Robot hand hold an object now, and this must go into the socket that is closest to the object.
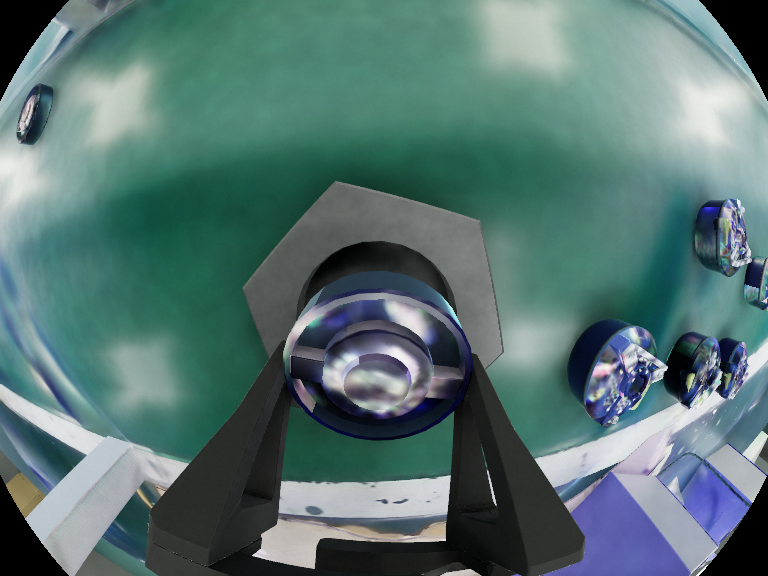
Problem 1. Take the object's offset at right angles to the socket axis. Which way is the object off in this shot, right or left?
It's off to the right.
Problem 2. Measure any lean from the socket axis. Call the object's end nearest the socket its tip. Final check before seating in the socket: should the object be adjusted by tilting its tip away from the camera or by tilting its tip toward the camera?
It should be adjusted by tilting its tip 9.0° away from the camera.
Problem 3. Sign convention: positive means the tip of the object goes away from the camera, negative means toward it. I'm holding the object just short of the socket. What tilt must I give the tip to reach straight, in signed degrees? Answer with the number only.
9.0
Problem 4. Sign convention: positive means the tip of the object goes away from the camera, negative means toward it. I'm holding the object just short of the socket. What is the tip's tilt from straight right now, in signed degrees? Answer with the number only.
-9.0
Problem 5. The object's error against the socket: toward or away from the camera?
Away
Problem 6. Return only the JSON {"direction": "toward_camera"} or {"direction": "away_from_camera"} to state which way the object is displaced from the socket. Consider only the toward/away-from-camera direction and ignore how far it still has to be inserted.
{"direction": "away_from_camera"}
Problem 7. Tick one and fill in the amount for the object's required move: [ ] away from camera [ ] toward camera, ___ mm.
Toward camera, 7.2 mm
